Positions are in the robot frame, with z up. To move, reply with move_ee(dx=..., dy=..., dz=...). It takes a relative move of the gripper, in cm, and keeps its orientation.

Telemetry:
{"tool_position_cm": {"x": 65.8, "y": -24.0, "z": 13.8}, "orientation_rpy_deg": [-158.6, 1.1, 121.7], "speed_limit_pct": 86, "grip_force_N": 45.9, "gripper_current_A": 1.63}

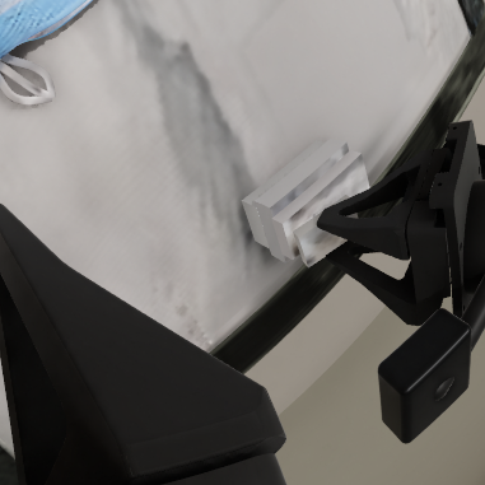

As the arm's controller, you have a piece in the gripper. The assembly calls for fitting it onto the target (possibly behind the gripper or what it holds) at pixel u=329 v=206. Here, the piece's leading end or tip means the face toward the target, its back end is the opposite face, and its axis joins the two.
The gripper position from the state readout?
{"x": 65.8, "y": -24.0, "z": 13.8}
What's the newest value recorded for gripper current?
1.63 A
